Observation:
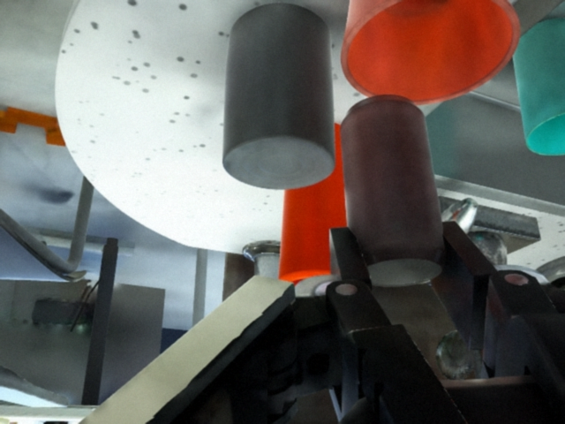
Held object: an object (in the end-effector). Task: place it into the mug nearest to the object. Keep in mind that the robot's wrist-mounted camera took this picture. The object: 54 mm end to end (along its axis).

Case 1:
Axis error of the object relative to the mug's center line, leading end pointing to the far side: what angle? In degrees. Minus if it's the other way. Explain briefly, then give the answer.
Leading end at (381, 117)
50 mm back along its center line: (397, 260)
If it were straight, that would be at (394, 261)
The difference has a component of 1.4 px to the near side
At about 1.17 px/mm, that's 1.4 / 1.17 = 1.2 mm
Its back end leans asin(1.2 / 50) = 1° that way, so its leading end points to the far side
So: 1
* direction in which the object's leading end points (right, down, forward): [-0.02, -0.90, 0.44]
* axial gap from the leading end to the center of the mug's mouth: 21.8 mm
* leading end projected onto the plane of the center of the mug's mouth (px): (376, 64)
